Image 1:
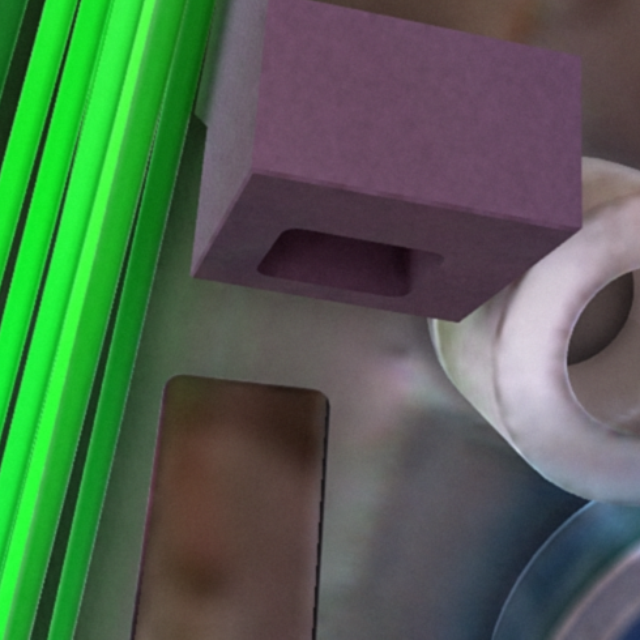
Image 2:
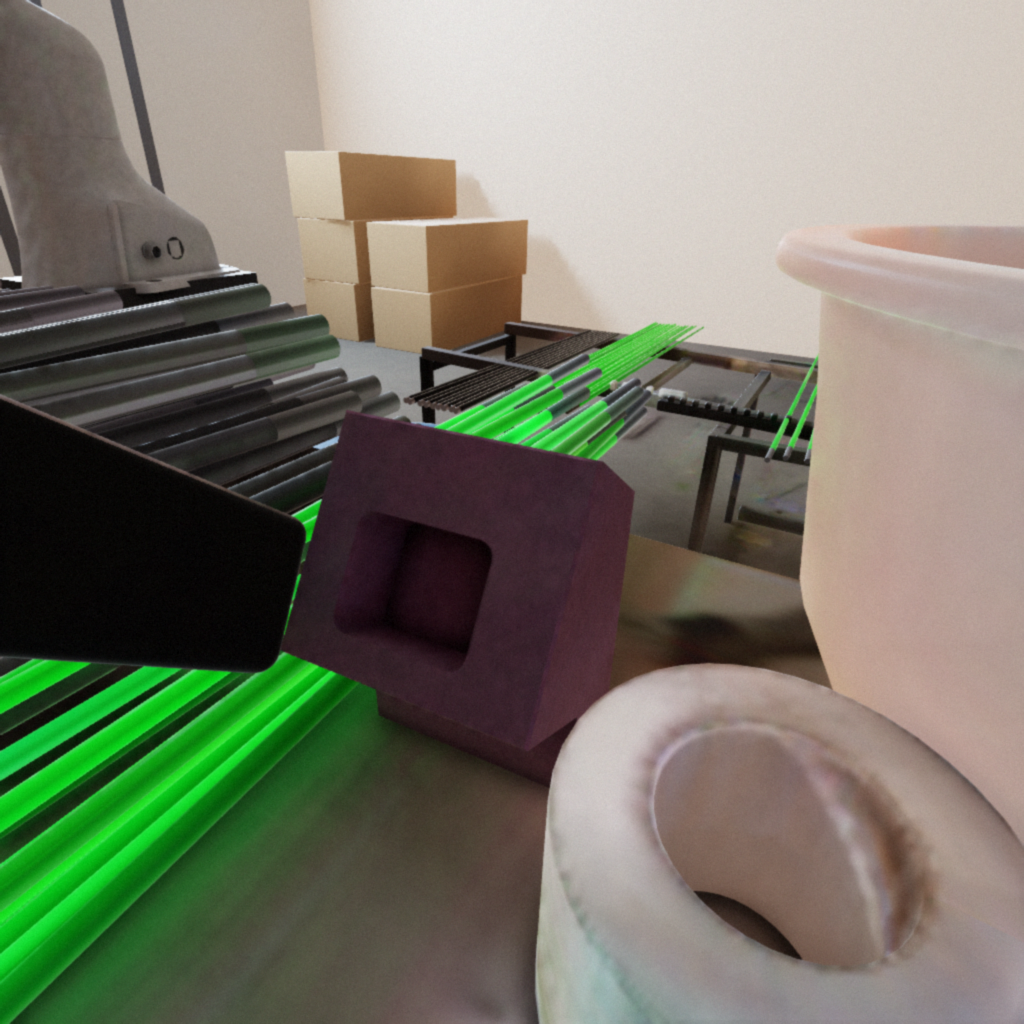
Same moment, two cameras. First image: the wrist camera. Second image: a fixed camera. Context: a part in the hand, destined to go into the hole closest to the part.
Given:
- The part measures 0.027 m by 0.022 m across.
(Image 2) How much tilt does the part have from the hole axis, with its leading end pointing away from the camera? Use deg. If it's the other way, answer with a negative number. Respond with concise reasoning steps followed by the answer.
Leading end at [229, 588]
20 mm back along its center line: [102, 559]
If it were straight, that would be at [97, 586]
The difference has a component of 0.7 px nearer to the camera
At about 5.84 px/mm, that's 0.7 / 5.84 = 0.1 mm
Its back end leans asin(0.1 / 20) = 0° that way
Answer: 0
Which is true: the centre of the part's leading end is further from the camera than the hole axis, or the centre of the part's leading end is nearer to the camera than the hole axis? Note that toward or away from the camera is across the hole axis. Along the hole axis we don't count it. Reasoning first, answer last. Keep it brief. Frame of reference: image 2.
Image 2: leading end at [229, 588], hole at [409, 587]
Image 1: leading end at [244, 402], hole at [347, 264]
Let g be the gap along the axis, d the offset away from image 2's camera, and s the offset downward in image 2
s ≈ 0.8 mm
In image 2 it looks 26.3 mm out along the axis: 0.5 g + 0.86 d - 0.01 s = 26.3
In image 1 it looks 24.1 mm out along the axis: 0.93 g - 0.01 d + 0.37 s = 24.1
Solving: g = 25.8 mm, d = 15.6 mm
Answer: Further
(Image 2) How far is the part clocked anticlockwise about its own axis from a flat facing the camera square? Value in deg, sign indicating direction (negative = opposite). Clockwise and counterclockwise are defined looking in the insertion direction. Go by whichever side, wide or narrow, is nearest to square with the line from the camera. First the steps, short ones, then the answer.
Across its leading end, its midline runs from [210, 660] to [247, 520]
Square to the camera, that would run from [206, 659] to [251, 520]
So it's rolled about 4° anticlockwise
Answer: 4
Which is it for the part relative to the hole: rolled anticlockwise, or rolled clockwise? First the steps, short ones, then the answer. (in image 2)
Across its leading end, its midline runs from [210, 660] to [247, 520]
Matched to the hole, that would run from [201, 657] to [256, 522]
So it's rolled about 10° anticlockwise
Answer: Anticlockwise
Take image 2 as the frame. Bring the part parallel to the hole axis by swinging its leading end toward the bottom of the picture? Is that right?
No
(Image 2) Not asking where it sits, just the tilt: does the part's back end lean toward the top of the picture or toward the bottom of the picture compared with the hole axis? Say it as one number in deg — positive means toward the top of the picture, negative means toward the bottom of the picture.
9
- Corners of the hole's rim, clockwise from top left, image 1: [286, 226], [451, 255], [402, 299], [252, 273]
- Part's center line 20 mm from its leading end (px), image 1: [233, 518]
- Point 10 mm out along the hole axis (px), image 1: [344, 319]
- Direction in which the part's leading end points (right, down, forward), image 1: [0.10, -0.86, 0.50]
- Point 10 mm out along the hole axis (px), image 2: [377, 586]
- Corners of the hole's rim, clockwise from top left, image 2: [362, 507], [496, 544], [460, 677], [329, 627]
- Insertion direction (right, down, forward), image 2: [0.36, 0.13, 0.93]
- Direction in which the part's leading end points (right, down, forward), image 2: [0.34, 0.28, 0.90]
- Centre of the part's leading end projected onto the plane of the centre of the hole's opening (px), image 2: [336, 590]
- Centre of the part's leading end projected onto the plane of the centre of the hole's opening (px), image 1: [258, 259]
